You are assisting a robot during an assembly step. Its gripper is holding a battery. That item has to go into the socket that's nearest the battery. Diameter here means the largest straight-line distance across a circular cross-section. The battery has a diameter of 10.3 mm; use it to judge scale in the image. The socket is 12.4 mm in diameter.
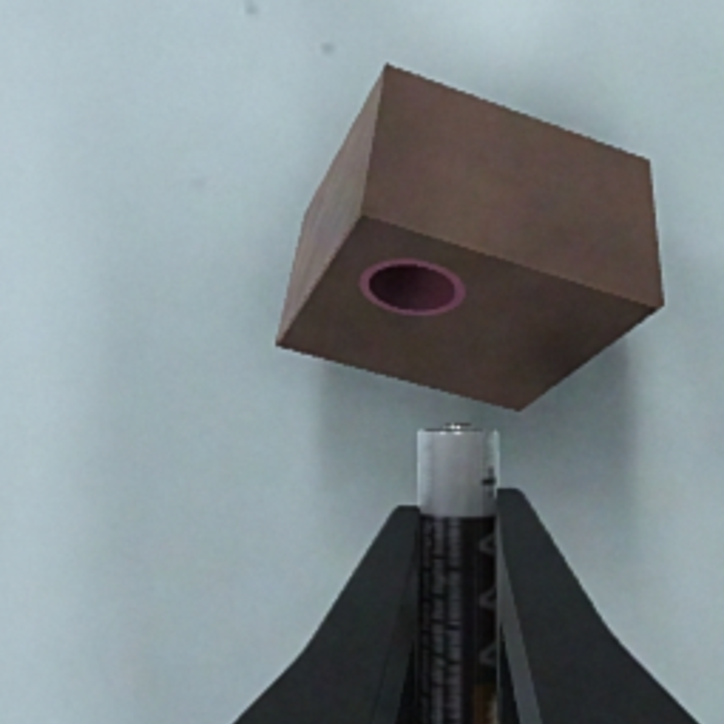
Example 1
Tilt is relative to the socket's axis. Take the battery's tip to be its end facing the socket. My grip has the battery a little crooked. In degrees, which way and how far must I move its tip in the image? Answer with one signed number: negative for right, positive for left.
-4.8°

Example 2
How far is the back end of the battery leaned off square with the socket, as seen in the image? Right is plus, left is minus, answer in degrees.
4.8°

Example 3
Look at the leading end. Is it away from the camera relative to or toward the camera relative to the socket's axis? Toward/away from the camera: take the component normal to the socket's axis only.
Away

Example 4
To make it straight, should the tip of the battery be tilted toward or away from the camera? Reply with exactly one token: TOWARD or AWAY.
AWAY

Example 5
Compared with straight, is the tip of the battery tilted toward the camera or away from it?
The tip is tilted 23.3° toward the camera.

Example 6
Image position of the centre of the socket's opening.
(411, 288)

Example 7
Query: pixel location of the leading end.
(458, 423)

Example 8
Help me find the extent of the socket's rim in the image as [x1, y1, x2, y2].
[368, 264, 455, 310]

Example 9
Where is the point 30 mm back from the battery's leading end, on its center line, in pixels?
(457, 685)

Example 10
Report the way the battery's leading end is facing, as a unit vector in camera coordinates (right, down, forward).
[0.01, -0.96, 0.27]

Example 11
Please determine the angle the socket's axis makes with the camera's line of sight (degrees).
59.0 degrees

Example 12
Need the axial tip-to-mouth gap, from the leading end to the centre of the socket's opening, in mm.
18.1 mm

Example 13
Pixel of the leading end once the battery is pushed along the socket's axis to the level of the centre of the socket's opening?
(466, 301)
